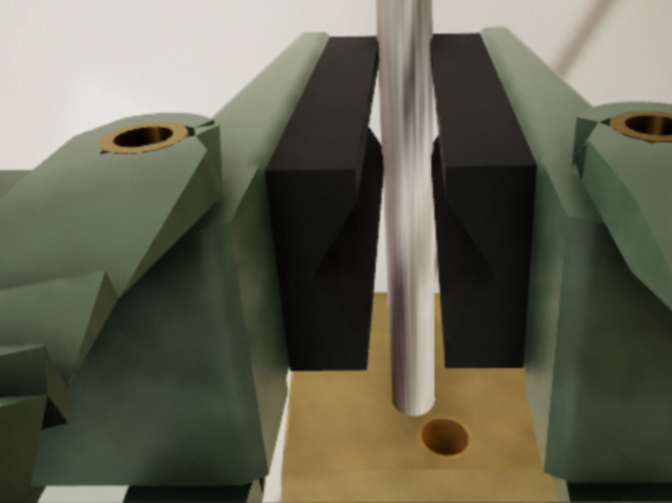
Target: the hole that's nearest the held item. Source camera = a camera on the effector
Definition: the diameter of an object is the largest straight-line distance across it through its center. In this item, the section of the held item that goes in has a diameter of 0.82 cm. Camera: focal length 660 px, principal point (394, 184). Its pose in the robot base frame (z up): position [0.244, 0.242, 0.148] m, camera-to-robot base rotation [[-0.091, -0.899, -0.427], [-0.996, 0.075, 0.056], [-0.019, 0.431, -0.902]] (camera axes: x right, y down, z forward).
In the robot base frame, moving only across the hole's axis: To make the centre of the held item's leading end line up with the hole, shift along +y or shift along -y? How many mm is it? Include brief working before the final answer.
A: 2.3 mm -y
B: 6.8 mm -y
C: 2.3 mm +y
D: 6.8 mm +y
Move right ≈ 7.0 mm, along [-0.15, -0.98, 0.11]
Move to the far side ≈ -0.1 mm, along [-0.02, -0.11, -0.99]
y: 7.0 × -0.98 + -0.1 × -0.11 = -6.8 mm
So: B

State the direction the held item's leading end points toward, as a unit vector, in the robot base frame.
[-1.00, 0.06, -0.01]

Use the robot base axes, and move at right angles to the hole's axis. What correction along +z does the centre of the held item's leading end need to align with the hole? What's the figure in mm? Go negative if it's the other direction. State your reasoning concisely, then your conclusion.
Move right ≈ 7.0 mm, along [-0.15, -0.98, 0.11]
Move to the far side ≈ -0.1 mm, along [-0.02, -0.11, -0.99]
z: 7.0 × 0.11 + -0.1 × -0.99 = 0.9 mm
So: 0.9

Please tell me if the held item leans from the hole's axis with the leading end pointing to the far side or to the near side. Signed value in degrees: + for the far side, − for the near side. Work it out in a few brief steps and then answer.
If it were straight, the held item would be seen about 47° from end-on
It's seen about 46° from end-on
Its rear end leans 47 - 46 = 1° to the near side, so its leading end points to the far side
So: 1

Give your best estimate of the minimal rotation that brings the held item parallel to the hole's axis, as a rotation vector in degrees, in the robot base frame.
[0, 1, -5]

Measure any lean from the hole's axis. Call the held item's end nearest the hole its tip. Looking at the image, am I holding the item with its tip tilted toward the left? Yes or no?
No

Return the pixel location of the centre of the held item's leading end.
(413, 401)

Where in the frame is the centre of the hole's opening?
(445, 436)

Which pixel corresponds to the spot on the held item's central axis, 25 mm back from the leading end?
(410, 295)

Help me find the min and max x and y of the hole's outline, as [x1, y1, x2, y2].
[421, 418, 469, 455]

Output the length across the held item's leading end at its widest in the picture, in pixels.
43 px

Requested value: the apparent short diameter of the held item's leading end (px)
31 px

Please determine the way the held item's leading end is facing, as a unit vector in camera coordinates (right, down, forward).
[0.03, 0.90, 0.44]

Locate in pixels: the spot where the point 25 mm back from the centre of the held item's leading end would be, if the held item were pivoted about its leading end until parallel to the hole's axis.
(423, 294)

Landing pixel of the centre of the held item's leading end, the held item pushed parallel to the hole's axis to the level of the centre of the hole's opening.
(410, 430)

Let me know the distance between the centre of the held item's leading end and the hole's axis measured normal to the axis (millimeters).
7.0 mm
